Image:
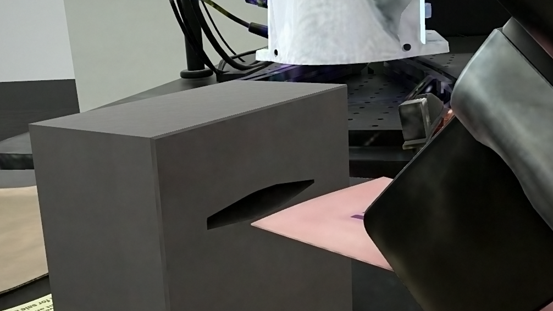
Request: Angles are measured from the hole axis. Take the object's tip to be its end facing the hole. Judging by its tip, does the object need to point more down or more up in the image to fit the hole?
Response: down
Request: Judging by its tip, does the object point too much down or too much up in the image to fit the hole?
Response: up
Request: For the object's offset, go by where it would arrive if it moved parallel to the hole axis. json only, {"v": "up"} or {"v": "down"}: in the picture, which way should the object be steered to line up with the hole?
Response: {"v": "down"}
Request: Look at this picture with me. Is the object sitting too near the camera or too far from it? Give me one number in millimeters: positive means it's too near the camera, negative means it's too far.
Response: +14.9 mm
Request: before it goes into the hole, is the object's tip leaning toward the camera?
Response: no
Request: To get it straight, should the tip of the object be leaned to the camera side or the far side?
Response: Lean it 8.9° to the camera side.
